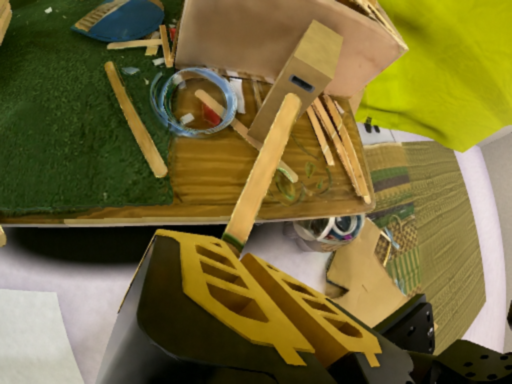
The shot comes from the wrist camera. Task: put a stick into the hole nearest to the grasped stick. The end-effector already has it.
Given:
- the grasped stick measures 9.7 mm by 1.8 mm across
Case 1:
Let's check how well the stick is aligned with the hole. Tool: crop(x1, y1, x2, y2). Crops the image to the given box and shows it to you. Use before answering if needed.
crop(270, 40, 380, 150)
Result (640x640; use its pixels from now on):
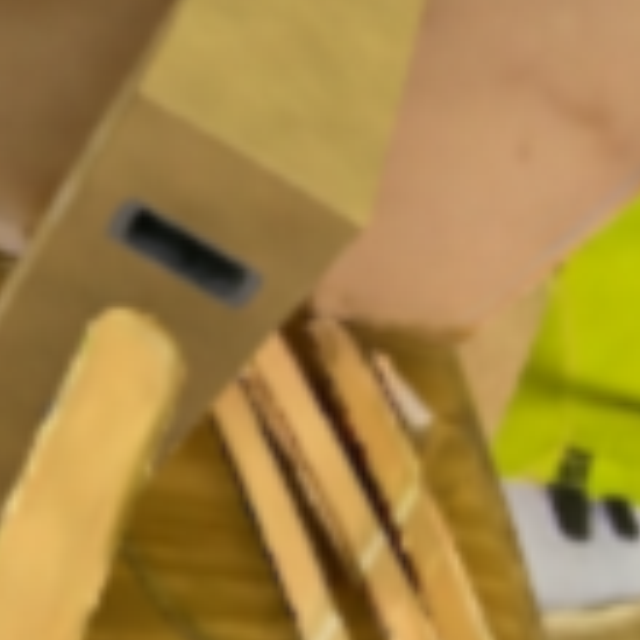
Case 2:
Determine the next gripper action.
Swing the stick's tail end 6° toward the camera, pivoting on its leading end. Roll it 9° counterclockwise, as seen from its tail end. Move the stick 4.4 mm away from the camera. Then slide it straight in.
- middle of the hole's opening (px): (184, 254)
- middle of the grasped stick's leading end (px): (151, 322)
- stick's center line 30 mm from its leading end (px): (37, 586)
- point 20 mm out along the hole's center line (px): (131, 382)
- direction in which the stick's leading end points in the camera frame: [0.37, -0.88, 0.31]
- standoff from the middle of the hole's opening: 16.3 mm
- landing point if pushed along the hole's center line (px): (193, 221)
